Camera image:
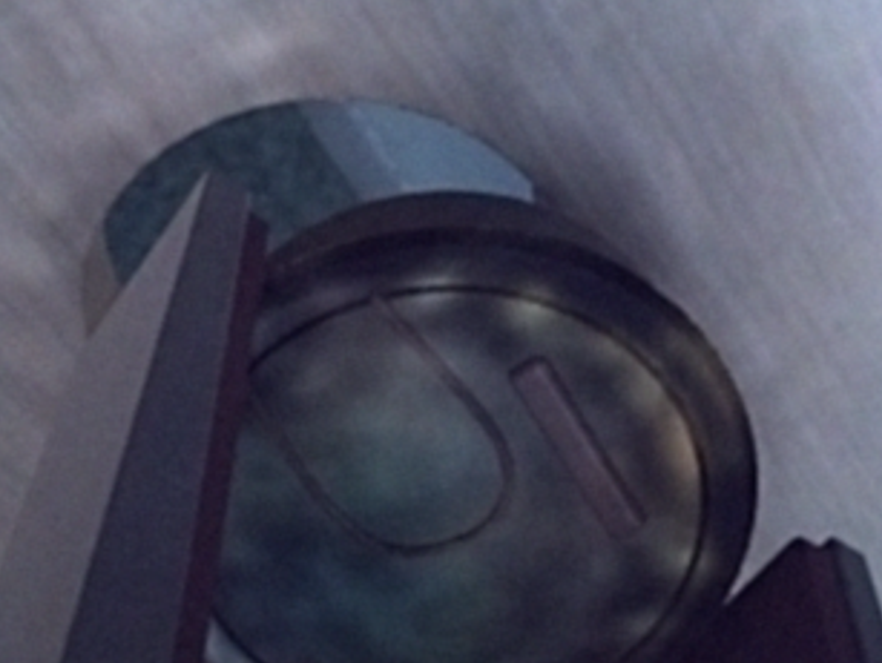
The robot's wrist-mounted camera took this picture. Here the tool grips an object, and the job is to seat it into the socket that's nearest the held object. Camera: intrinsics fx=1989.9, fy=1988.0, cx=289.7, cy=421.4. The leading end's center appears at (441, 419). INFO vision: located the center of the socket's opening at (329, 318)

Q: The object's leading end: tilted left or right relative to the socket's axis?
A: left
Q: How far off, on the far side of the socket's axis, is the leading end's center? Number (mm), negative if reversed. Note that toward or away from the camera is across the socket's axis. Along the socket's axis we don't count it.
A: -0.4
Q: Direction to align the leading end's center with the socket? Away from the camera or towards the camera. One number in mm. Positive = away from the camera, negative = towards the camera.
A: 0.4
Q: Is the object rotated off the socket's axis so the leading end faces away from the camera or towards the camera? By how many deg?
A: 8.3 degrees away
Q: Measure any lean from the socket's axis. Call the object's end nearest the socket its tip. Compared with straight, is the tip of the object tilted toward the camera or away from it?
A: The tip is tilted 8.3° away from the camera.
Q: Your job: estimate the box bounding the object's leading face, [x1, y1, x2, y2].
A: [190, 189, 693, 622]
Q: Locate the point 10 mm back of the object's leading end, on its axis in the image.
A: (448, 482)
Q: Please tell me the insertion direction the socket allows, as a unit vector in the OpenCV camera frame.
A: [0.03, -0.62, 0.78]
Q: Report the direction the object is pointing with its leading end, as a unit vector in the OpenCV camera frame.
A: [0.01, -0.51, 0.86]
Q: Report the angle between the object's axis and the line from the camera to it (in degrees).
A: 30.5
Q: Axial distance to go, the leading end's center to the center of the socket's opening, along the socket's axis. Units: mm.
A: 15.3 mm
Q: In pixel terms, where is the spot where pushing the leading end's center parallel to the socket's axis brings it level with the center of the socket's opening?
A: (436, 313)
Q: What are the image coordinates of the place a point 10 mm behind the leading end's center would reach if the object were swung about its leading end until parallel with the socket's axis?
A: (444, 496)
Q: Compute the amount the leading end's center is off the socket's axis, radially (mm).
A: 9.7
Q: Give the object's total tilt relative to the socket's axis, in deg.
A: 8.4
